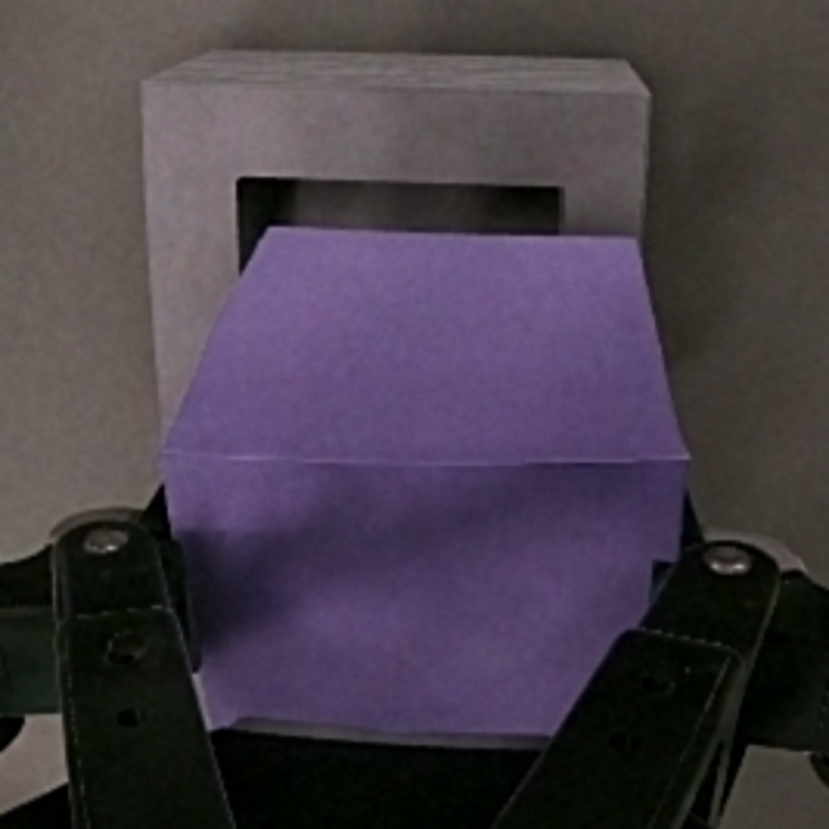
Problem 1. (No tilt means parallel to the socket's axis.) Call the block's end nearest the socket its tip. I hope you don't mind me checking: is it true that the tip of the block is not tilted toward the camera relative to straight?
No
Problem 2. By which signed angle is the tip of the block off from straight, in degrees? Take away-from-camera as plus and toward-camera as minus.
-7°
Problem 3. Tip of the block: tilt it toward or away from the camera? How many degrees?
Away, 7°
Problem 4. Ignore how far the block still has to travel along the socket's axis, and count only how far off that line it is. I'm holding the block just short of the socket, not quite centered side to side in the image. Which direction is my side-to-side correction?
Leftward.
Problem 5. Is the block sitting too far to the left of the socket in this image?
No
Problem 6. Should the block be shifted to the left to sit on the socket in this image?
Yes
